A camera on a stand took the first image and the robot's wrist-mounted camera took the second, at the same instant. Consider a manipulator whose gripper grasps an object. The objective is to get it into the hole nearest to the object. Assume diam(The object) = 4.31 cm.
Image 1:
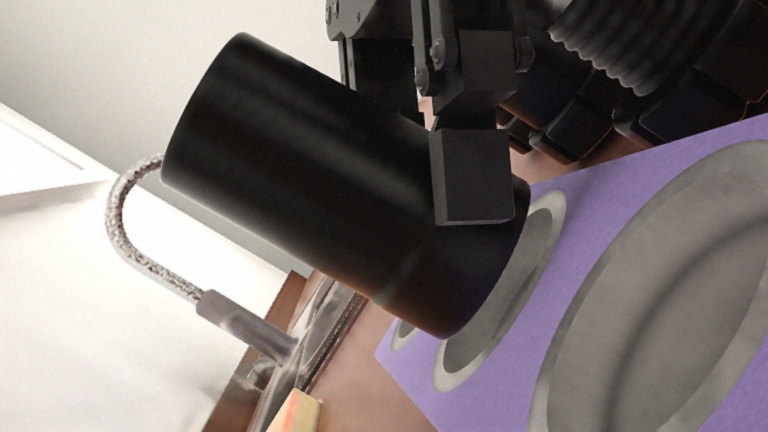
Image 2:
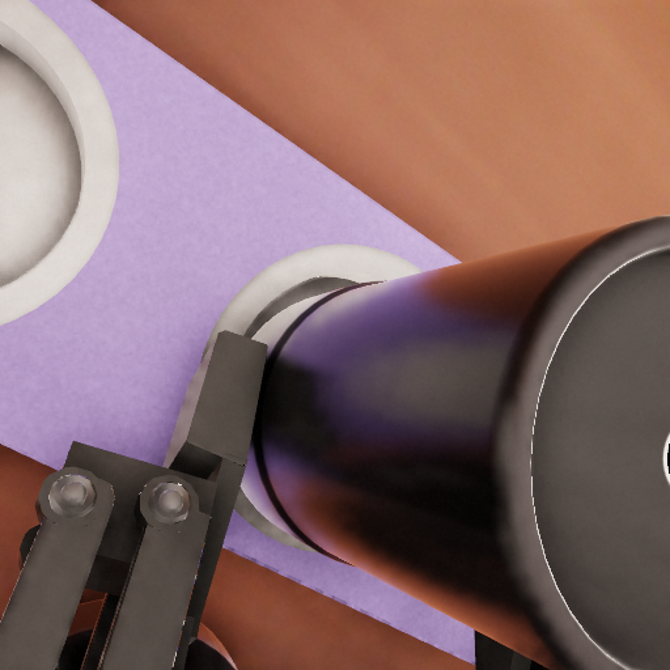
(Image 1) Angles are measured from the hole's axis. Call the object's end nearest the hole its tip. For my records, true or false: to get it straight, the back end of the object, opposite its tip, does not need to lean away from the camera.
False
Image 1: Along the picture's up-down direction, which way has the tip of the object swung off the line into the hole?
Upward
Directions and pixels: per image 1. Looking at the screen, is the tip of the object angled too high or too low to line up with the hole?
Too high
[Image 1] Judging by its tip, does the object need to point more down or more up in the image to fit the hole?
down
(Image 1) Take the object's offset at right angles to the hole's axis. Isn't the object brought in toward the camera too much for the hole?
Yes
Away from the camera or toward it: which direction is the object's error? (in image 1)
Toward the camera.
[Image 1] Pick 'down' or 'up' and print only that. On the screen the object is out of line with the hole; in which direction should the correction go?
down
